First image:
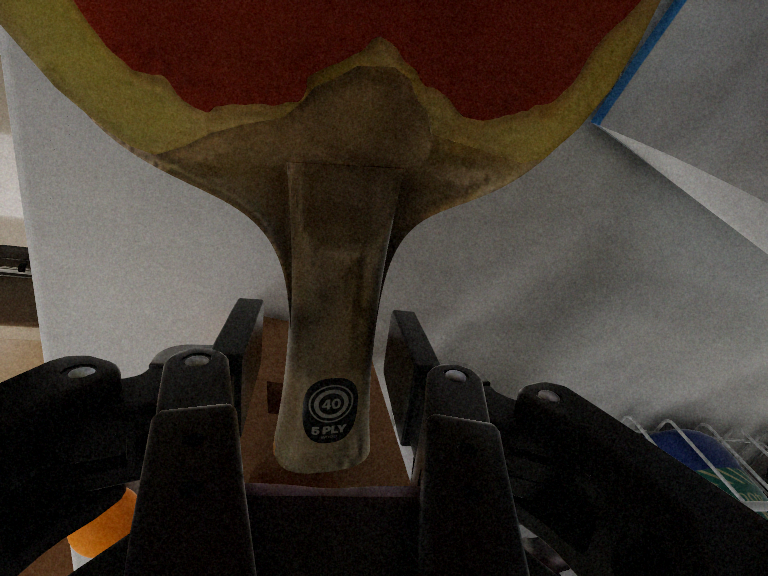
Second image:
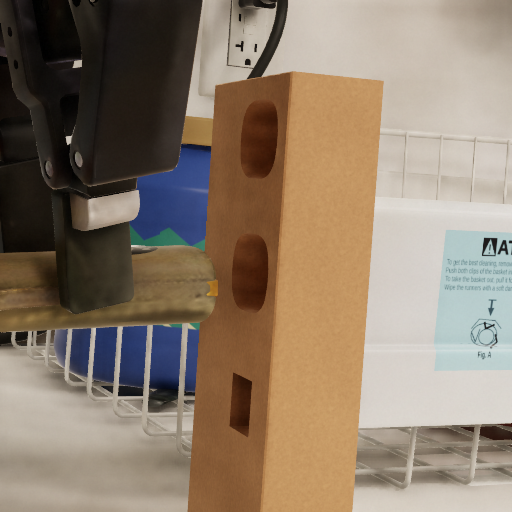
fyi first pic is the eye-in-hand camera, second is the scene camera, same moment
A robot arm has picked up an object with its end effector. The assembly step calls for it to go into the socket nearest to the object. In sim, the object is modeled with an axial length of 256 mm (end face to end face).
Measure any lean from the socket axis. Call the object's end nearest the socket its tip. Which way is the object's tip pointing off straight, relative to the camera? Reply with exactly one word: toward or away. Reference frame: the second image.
away
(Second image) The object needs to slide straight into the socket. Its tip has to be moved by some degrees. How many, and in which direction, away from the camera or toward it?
15 degrees, toward the camera.
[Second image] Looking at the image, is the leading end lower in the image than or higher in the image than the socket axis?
Lower
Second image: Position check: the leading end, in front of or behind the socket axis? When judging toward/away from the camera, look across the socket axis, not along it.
Behind
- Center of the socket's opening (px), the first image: [296, 491]
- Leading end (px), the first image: [321, 445]
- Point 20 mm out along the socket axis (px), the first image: [315, 455]
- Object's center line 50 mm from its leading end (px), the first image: [335, 330]
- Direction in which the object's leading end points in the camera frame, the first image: [-0.15, 0.87, 0.48]
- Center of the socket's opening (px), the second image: [249, 272]
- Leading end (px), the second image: [190, 283]
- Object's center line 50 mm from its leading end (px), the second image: [57, 289]
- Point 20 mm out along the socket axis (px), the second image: [193, 270]
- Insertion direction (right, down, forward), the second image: [0.93, 0.04, 0.36]
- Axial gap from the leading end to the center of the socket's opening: 19.8 mm
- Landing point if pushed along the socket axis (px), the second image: [245, 285]
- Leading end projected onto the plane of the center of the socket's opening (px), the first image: [303, 480]
